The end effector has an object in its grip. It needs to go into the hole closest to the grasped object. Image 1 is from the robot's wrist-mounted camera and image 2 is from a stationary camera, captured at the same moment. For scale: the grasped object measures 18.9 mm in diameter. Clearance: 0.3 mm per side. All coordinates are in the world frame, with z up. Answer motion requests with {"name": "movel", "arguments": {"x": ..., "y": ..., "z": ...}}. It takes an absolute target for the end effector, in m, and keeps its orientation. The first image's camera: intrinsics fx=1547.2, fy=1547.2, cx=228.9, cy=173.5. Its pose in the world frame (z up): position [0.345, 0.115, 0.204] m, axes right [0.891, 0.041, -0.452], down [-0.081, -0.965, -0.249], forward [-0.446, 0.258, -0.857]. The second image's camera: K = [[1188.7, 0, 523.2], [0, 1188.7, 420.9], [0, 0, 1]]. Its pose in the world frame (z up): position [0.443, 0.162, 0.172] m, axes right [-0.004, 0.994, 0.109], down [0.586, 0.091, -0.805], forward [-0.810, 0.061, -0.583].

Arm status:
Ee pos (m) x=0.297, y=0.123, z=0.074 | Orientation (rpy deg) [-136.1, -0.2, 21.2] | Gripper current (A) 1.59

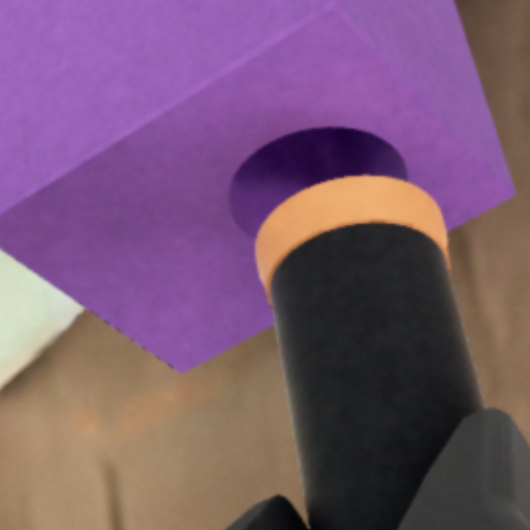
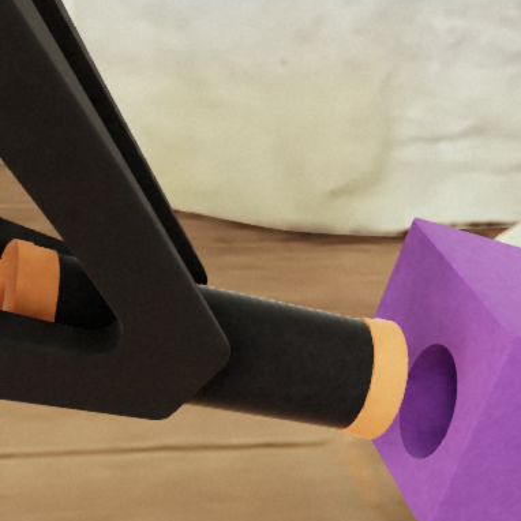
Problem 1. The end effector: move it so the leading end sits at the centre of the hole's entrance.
{"name": "movel", "arguments": {"x": 0.290, "y": 0.130, "z": 0.066}}
